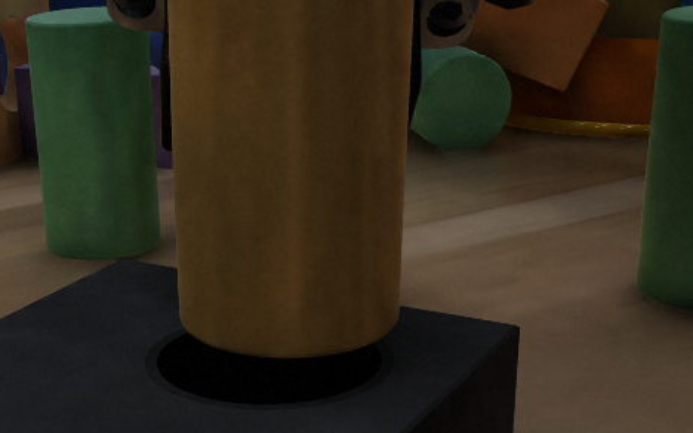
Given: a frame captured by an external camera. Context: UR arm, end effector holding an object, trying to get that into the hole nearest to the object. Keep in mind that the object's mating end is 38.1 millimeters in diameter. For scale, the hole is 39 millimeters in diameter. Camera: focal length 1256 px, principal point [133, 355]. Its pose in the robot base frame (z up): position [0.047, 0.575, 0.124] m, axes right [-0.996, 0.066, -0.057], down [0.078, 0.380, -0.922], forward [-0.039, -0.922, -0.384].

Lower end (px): [288, 317]
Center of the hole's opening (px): [268, 357]
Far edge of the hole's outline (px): [268, 317]
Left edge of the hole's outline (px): [157, 359]
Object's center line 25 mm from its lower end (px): [287, 177]
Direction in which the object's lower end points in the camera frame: [0.05, 0.92, 0.40]
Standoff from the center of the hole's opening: 7 mm
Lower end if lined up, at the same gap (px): [267, 322]
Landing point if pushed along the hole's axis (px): [288, 352]
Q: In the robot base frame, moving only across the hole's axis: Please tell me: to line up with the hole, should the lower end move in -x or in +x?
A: +x
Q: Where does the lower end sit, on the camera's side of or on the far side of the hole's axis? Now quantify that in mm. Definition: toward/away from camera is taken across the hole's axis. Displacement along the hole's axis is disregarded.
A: 2 mm to the far side
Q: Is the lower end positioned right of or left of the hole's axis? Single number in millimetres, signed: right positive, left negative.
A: 4
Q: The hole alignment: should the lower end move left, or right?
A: Left
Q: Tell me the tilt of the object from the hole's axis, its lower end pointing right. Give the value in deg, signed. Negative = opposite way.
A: 0
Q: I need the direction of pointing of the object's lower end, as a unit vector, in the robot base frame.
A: [0.01, -0.01, -1.00]
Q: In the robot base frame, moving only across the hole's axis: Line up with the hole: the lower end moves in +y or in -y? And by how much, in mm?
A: 2 mm +y
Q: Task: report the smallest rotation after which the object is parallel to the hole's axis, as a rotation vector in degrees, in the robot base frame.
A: [1, 0, 0]
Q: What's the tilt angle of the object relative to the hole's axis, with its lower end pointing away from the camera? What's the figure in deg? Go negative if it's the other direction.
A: 1
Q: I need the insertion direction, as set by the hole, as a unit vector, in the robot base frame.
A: [0.00, 0.00, -1.00]
